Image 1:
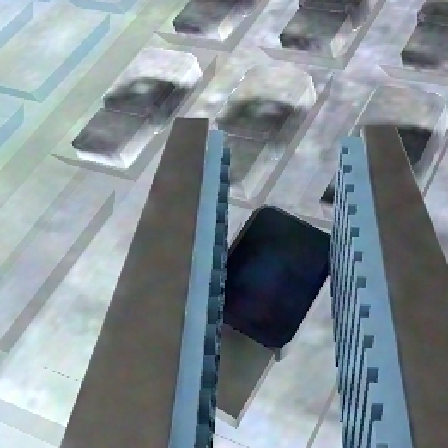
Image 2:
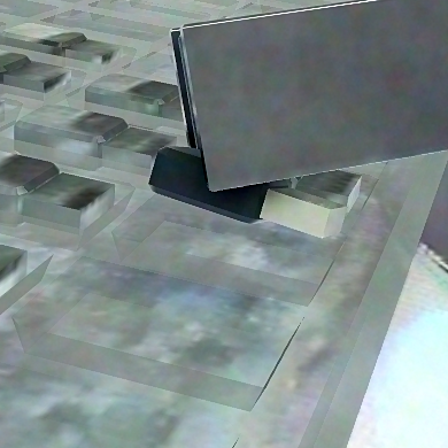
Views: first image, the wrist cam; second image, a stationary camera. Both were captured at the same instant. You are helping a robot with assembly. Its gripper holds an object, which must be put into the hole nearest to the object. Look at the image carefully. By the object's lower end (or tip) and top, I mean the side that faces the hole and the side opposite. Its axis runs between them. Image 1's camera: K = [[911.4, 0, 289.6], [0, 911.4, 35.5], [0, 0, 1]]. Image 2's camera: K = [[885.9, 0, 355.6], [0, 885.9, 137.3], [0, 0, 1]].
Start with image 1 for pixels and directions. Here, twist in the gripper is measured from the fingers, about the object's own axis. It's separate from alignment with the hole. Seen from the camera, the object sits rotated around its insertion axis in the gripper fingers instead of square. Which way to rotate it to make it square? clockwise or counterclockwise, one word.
counterclockwise
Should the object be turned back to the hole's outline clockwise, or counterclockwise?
counterclockwise
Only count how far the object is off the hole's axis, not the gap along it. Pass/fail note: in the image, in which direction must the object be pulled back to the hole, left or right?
Right
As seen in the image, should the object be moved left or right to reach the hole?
Right
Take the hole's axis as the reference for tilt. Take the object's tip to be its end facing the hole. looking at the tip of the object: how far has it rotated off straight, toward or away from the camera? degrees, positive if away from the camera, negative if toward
+17.5°
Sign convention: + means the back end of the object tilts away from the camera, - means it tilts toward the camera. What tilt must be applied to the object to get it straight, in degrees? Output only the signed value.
+17.5
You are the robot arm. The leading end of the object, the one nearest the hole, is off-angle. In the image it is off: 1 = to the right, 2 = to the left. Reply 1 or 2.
2
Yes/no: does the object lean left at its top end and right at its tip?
no
